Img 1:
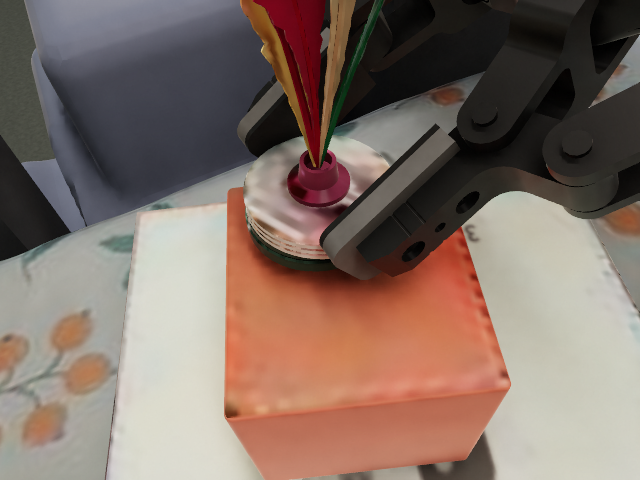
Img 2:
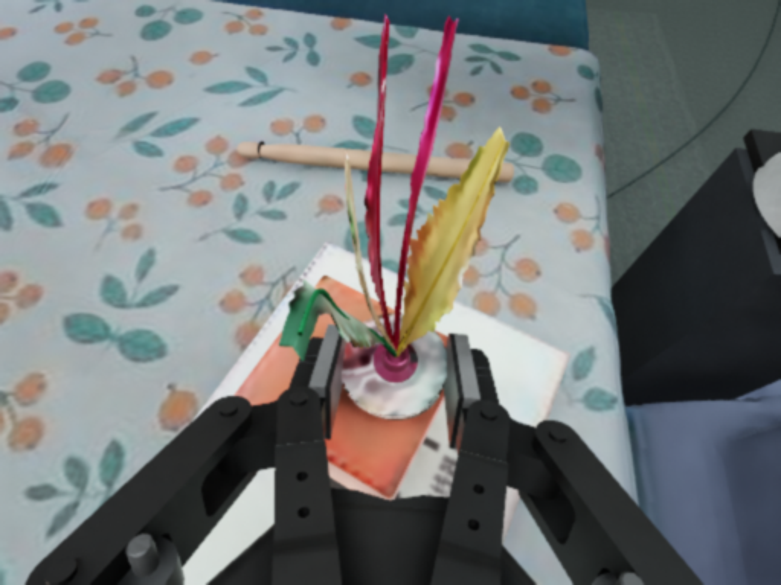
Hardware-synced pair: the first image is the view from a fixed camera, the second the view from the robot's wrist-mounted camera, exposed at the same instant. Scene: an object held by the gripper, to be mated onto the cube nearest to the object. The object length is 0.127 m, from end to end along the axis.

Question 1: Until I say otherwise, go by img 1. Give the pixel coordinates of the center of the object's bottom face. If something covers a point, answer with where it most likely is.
(316, 215)
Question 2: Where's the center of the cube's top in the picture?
(349, 271)
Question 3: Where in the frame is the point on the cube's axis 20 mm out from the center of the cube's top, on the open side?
(347, 227)
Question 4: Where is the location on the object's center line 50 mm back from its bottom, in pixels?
(309, 58)
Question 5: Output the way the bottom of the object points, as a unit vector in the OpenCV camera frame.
[0.03, 0.61, 0.79]
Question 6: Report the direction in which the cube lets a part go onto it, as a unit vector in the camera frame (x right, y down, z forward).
[0.06, 0.59, 0.81]
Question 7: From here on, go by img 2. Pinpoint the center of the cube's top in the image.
(353, 371)
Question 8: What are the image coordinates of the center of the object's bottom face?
(396, 370)
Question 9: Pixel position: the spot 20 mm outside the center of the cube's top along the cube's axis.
(350, 353)
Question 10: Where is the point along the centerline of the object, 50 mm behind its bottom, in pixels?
(402, 319)
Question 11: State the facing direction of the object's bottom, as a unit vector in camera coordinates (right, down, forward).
[-0.02, 0.46, 0.89]
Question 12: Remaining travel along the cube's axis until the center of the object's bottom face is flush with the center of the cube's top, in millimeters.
6.3 mm
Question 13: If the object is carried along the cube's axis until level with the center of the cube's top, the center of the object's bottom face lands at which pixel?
(395, 375)
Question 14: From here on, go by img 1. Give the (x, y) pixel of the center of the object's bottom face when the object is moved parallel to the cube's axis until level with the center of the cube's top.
(318, 228)
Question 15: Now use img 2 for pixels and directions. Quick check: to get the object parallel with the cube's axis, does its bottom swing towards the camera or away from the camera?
towards
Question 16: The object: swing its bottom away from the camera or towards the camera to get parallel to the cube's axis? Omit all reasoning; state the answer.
towards
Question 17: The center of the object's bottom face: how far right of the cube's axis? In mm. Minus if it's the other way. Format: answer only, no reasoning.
+17.2
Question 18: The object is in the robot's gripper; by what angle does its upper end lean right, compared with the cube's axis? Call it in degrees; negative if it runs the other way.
-0.1
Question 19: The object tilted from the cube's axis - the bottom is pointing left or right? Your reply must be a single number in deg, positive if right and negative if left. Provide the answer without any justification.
+0.1
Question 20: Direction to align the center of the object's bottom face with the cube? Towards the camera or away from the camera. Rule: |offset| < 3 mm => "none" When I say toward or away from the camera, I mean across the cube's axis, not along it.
none
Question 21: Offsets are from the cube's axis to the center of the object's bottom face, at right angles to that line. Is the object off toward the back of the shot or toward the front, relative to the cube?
Toward the front
